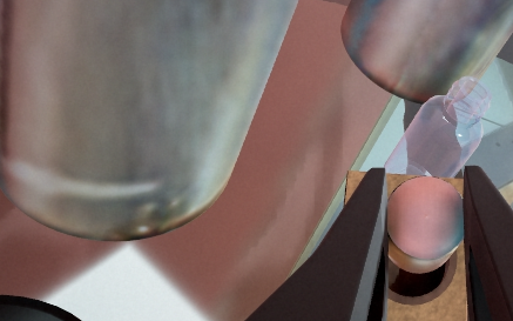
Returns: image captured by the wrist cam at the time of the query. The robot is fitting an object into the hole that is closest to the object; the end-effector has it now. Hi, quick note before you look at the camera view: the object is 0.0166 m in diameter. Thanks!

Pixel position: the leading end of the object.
[419, 235]
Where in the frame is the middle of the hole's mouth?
[412, 257]
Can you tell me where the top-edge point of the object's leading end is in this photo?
[419, 199]
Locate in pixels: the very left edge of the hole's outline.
[375, 257]
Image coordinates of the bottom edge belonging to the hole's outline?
[412, 297]
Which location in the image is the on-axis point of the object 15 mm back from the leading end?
[424, 223]
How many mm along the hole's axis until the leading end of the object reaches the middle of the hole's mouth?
Can't tell exactly from nearly end-on: roughly 14 to 32 mm. A look from the side would help.
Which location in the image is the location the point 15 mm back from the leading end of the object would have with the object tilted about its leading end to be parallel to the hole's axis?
[421, 224]
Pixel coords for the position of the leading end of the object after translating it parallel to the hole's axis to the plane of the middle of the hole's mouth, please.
[416, 246]
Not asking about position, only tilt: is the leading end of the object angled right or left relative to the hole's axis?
Left
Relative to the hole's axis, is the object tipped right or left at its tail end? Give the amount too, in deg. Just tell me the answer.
2 deg right
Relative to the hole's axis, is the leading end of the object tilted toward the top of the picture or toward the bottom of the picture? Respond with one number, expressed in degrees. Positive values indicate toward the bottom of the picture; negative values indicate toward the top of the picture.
+1
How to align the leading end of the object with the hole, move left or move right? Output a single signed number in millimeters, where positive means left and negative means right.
+0.9
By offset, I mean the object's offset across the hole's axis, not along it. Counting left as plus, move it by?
0.9 mm
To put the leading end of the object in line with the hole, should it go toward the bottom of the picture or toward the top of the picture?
Down
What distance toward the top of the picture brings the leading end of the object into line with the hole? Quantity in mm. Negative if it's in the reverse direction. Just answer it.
-2.9
